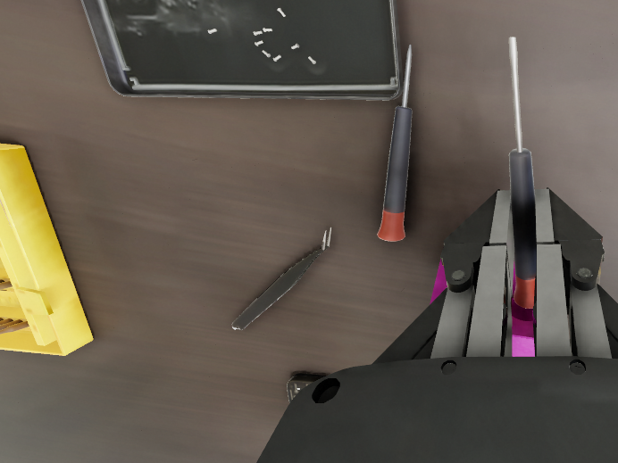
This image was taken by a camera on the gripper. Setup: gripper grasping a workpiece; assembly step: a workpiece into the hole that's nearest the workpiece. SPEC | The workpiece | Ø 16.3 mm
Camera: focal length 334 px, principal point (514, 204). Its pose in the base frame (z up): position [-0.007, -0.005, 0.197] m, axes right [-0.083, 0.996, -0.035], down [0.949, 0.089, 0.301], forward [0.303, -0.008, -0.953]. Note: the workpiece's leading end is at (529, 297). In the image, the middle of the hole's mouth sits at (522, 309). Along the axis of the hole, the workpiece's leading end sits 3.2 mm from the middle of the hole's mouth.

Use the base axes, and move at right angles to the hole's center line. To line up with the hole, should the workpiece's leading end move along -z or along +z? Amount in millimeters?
+z, 6.8 mm

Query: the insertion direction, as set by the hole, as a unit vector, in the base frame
[0.99, -0.17, 0.00]

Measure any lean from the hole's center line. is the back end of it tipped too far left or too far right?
left

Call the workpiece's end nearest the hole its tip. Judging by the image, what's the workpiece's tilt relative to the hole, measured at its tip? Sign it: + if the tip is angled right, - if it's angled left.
15°

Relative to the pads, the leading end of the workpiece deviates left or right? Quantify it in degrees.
0°

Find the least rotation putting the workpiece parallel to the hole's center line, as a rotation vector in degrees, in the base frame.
[-2, -13, -18]

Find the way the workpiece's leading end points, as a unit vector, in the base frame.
[0.97, 0.14, -0.22]

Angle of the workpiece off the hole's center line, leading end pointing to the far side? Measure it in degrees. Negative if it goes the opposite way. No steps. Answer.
16

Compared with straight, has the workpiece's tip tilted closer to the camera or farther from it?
Farther from the camera.

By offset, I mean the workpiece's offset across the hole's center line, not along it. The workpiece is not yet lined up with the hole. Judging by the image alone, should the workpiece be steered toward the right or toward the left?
Toward the left

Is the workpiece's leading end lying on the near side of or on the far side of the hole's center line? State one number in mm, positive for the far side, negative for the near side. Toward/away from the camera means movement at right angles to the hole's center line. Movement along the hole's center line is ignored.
7.2

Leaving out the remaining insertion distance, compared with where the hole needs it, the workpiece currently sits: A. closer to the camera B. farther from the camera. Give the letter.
B
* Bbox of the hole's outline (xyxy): [504, 298, 539, 321]
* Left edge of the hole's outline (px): (505, 303)
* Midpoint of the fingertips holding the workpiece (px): (524, 217)
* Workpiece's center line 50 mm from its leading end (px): (524, 215)
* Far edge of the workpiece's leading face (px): (531, 286)
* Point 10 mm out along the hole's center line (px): (527, 292)
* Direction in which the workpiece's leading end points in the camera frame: [0.07, 0.86, 0.50]
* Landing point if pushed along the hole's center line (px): (527, 302)
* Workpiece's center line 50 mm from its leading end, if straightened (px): (557, 208)
